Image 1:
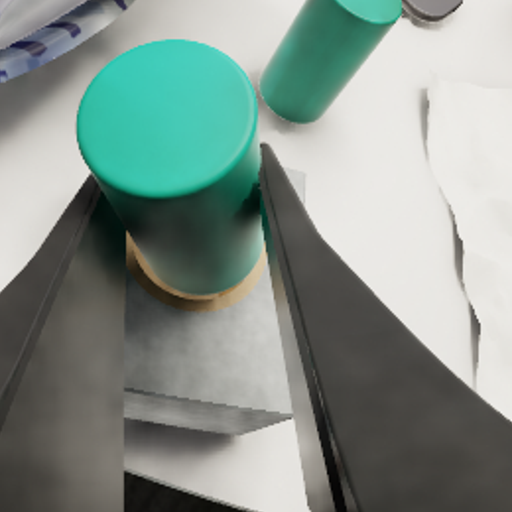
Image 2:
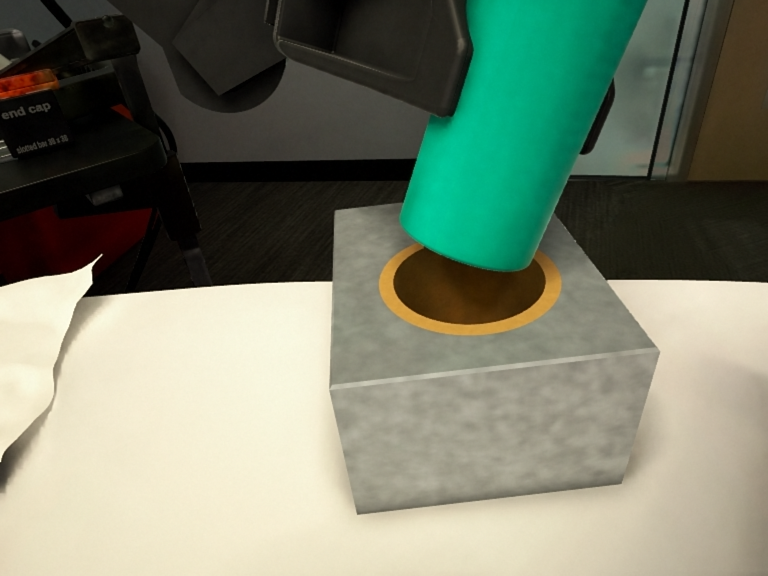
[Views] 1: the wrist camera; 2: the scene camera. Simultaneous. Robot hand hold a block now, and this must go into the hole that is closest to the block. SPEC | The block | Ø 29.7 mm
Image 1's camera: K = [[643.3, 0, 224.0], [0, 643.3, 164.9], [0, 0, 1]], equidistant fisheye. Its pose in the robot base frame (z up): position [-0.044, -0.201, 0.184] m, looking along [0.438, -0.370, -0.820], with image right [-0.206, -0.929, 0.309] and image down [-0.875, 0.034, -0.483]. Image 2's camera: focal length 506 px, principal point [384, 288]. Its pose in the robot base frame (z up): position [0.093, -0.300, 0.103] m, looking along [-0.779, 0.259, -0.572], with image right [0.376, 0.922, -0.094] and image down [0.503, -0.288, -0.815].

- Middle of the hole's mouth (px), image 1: [195, 238]
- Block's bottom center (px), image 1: [203, 237]
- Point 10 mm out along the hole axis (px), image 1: [206, 222]
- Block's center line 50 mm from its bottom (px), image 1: [172, 140]
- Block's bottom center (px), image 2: [463, 240]
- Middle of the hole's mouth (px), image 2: [467, 276]
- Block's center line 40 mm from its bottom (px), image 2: [538, 41]
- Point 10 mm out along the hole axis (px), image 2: [467, 237]
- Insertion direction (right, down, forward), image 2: [0.09, 0.82, 0.57]
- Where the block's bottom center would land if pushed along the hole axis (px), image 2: [463, 270]
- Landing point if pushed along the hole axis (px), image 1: [194, 248]
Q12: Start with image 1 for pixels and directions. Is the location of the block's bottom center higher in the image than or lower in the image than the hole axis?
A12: Lower
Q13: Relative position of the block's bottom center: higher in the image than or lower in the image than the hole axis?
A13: Lower
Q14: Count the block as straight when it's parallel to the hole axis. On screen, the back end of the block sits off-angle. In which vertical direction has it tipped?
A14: Down
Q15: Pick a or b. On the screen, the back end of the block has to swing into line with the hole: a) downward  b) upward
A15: b
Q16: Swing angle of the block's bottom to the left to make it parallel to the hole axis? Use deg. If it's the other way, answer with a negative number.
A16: 22
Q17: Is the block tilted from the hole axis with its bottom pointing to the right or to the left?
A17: Right
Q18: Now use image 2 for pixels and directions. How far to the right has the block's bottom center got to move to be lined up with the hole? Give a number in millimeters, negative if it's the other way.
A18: 0.8
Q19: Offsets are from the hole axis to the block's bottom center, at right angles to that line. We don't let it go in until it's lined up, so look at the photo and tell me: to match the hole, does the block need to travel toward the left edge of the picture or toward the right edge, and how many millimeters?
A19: Toward the right edge, 0.8 mm
